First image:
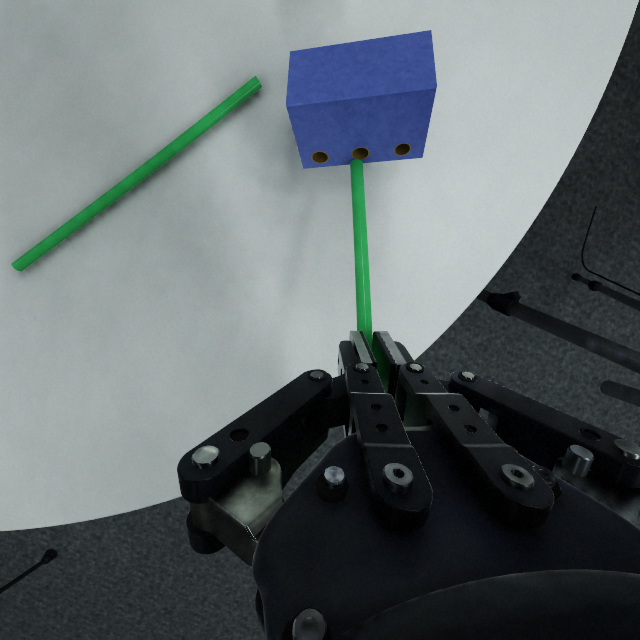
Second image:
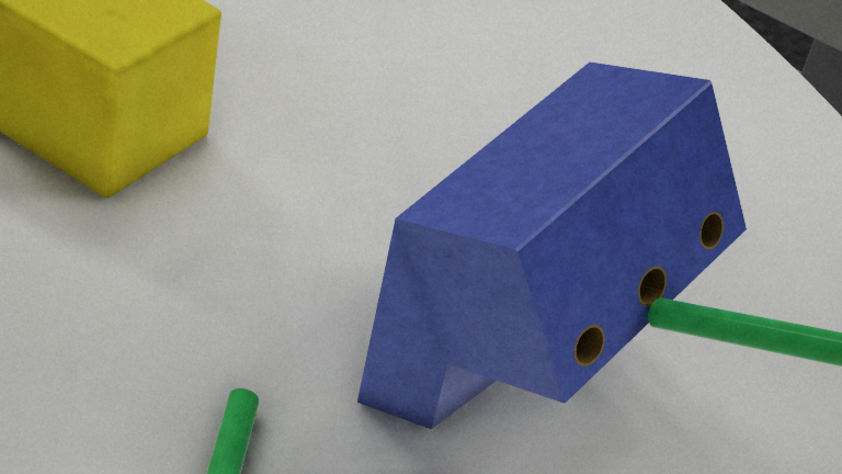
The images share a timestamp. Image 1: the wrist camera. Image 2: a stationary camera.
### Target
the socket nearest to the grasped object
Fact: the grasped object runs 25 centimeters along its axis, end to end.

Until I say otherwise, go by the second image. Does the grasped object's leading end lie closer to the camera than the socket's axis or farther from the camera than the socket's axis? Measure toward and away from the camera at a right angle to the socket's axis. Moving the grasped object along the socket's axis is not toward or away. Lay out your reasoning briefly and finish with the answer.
The second image: leading end at (658, 312), socket at (652, 286)
The first image: leading end at (356, 163), socket at (360, 153)
Let g be the gap along the axis, d the offset away from the second image's camera, and s the offset downward in the second image
s ≈ 6.3 mm
In the second image it looks 3.3 mm out along the axis: 0.8 g + 0.6 d - 0.01 s = 3.3
In the first image it looks -2.8 mm across the axis (right is positive): 0.73 d - 0.68 s = -2.8
Solving: g = 2.7 mm, d = 2.0 mm
Answer: Farther
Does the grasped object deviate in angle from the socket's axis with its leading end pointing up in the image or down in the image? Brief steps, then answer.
Leading end at (658, 312)
50 mm back along its center line: (820, 347)
If it were straight, that would be at (819, 357)
The difference has a component of 10.0 px up in the image
At about 4.11 px/mm, that's 10.0 / 4.11 = 2.4 mm
Its back end leans asin(2.4 / 50) = 3° that way, so its leading end points down in the image
Answer: Down
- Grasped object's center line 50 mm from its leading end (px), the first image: (358, 226)
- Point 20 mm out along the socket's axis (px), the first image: (360, 178)
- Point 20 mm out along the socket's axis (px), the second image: (713, 302)
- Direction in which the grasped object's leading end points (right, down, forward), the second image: [-0.69, -0.14, 0.71]
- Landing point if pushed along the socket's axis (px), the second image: (651, 310)
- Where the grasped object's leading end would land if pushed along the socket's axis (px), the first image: (356, 160)
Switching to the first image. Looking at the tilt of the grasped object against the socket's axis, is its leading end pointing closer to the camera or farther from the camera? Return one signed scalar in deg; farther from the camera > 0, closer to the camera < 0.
2
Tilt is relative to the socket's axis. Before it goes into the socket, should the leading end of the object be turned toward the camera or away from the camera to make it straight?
toward
